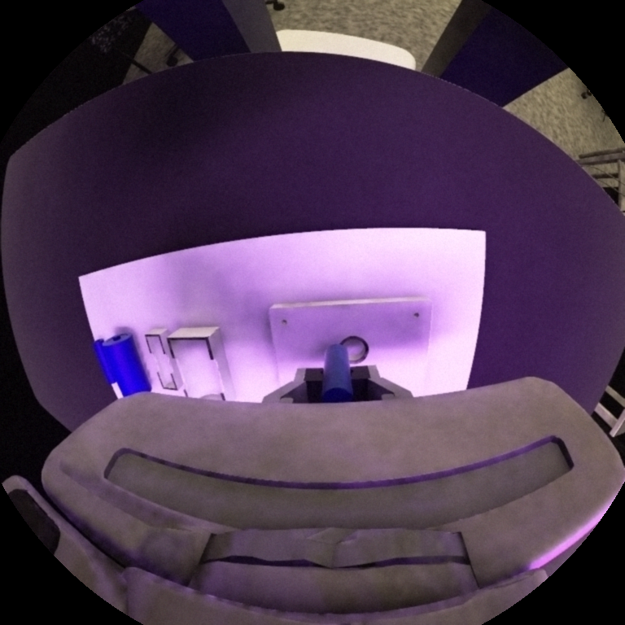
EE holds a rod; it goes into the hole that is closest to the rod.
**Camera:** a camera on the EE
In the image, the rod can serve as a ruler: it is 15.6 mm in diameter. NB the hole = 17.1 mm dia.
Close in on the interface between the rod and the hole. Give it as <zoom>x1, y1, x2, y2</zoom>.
<zoom>250, 270, 370, 390</zoom>
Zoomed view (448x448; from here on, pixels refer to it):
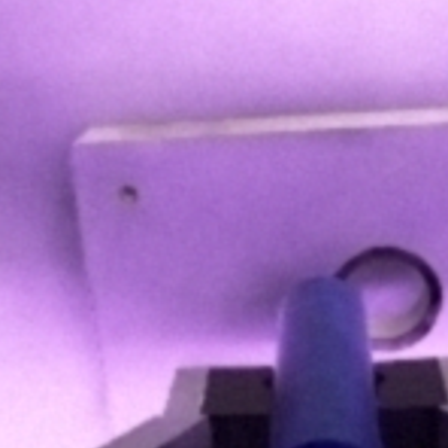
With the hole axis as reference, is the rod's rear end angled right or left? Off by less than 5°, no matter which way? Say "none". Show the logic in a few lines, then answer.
Leading end at [323, 314]
30 mm back along its center line: [325, 410]
If it were straight, that would be at [324, 409]
The difference has a component of 0.6 px right
At about 6.78 px/mm, that's 0.6 / 6.78 = 0.1 mm
Its rear end leans asin(0.1 / 30) = 0° that way
So: none
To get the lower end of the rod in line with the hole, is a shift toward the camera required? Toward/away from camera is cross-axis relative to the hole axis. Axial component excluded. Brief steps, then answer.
Leading end at [323, 314], hole at [384, 300]
Gap along the axis ≈ 8.9 mm
Pushed straight in, it lands at [322, 292]
Its miss has a component of 14.1 px toward the camera
Scale that way ≈ 4.83 px/mm
Offset = 14.1 / 4.83 = 2.9 mm
So: No
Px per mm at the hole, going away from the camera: 4.8
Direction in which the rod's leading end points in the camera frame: [0.08, -0.31, 0.95]
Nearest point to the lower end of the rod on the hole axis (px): [387, 323]
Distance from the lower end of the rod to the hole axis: 11.7 mm
